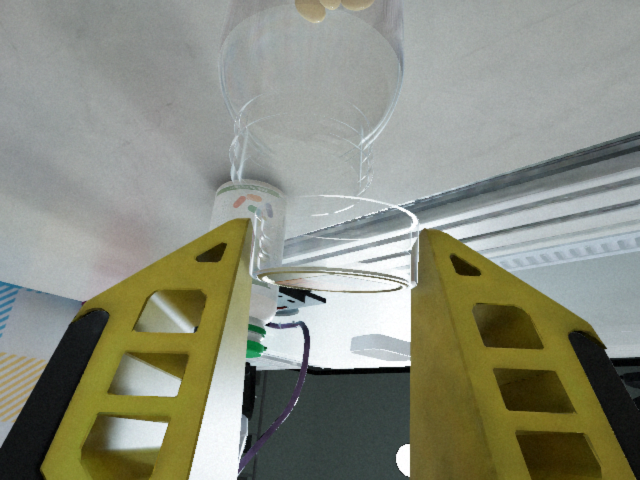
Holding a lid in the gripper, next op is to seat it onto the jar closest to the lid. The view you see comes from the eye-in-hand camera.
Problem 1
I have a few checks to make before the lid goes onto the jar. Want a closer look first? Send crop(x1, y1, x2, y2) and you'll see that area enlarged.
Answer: crop(170, 0, 560, 390)
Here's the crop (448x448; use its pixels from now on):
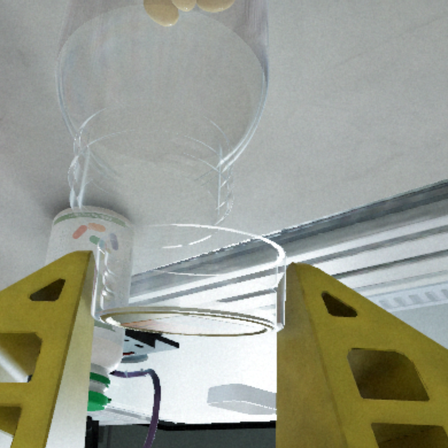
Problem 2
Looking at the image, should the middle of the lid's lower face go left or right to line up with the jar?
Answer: left
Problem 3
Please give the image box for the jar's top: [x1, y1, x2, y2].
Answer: [69, 164, 227, 248]
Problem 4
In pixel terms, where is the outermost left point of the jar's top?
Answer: [69, 205]
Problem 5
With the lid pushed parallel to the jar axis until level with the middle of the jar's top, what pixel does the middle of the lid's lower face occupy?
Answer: [192, 221]
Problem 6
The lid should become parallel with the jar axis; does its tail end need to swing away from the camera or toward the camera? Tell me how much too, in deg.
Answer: 11 deg toward
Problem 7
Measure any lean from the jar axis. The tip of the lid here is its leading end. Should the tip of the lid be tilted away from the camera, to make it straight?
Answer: Yes
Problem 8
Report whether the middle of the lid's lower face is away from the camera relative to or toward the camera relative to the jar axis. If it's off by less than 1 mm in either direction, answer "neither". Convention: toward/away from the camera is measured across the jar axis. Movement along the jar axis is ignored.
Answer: away
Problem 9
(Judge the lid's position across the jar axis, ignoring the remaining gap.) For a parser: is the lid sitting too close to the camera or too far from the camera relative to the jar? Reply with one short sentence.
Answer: It is too far from the camera.
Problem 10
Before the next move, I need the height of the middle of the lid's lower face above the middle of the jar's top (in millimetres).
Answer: 8
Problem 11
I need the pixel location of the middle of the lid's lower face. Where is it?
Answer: [190, 254]
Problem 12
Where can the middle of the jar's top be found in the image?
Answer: [148, 212]
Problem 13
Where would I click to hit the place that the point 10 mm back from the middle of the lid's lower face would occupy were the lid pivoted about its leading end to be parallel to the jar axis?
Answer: [188, 298]
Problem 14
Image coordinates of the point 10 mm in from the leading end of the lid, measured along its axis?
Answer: [187, 301]
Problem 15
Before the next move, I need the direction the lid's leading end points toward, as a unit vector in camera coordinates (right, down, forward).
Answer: [0.07, -0.97, 0.22]
